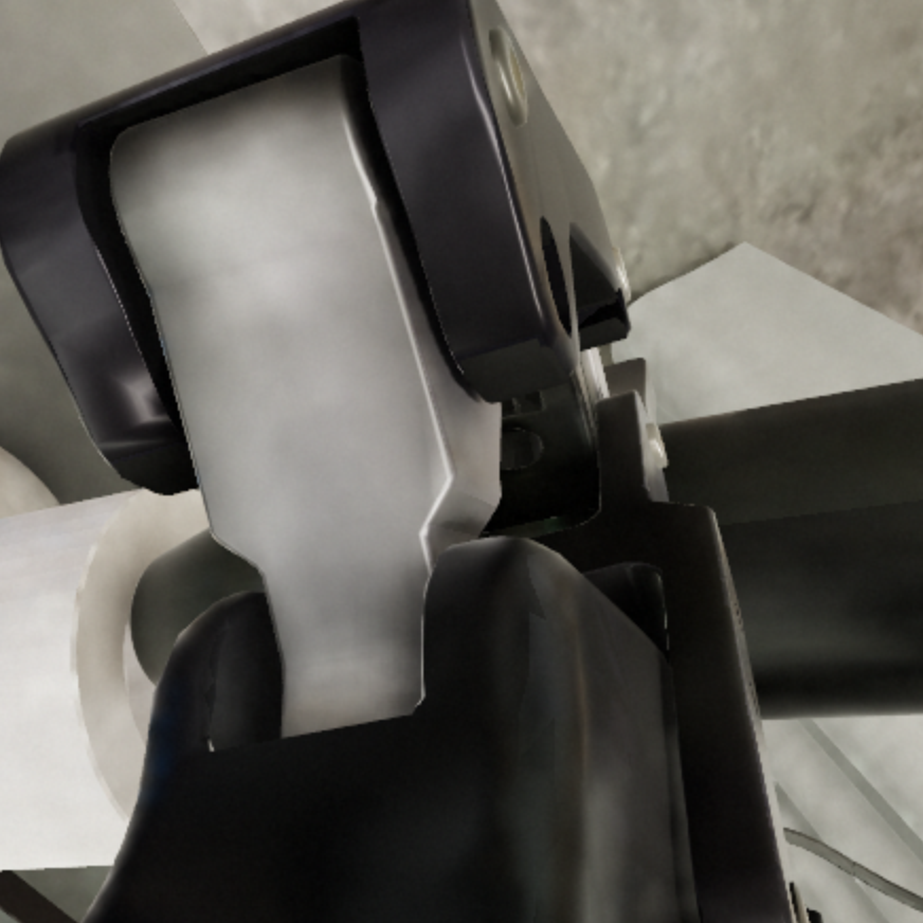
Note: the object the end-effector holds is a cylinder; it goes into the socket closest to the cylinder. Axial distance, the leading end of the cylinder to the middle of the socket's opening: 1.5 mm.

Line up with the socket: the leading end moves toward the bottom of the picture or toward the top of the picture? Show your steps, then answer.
Leading end at (177, 625), socket at (201, 666)
Gap along the axis ≈ 1.5 mm
Pushed straight in, it lands at (170, 626)
Its miss has a component of 44.2 px toward the top of the picture
Scale that way ≈ 5.85 px/mm
Offset = 44.2 / 5.85 = 7.6 mm
So: down
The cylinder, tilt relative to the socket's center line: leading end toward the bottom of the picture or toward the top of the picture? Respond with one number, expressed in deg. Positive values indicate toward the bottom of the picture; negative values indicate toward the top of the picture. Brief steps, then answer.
Leading end at (177, 625)
50 mm back along its center line: (434, 597)
If it were straight, that would be at (448, 584)
The difference has a component of 11.8 px toward the bottom of the picture
At about 6.73 px/mm, that's 11.8 / 6.73 = 1.8 mm
Its tail end leans asin(1.8 / 50) = 2° that way, so its leading end points toward the top of the picture
So: -2
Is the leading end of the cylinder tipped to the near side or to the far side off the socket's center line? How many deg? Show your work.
If it were straight, the cylinder would be seen about 54° from end-on
It's seen about 48° from end-on
Its tail end leans 54 - 48 = 6° to the near side, so its leading end points to the far side
So: 6° to the far side
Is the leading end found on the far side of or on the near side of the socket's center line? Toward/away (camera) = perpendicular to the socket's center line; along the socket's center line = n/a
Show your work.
Leading end at (177, 625), socket at (201, 666)
Gap along the axis ≈ 1.5 mm
Pushed straight in, it lands at (170, 626)
Its miss has a component of 26.0 px to the near side
Scale that way ≈ 3.48 px/mm
Offset = 26.0 / 3.48 = 7.5 mm
So: near side
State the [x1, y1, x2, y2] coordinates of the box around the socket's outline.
[123, 548, 266, 788]
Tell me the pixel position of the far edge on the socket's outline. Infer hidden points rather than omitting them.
(265, 655)
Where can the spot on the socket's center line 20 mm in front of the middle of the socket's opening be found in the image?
(300, 653)
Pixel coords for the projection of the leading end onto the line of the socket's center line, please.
(208, 665)
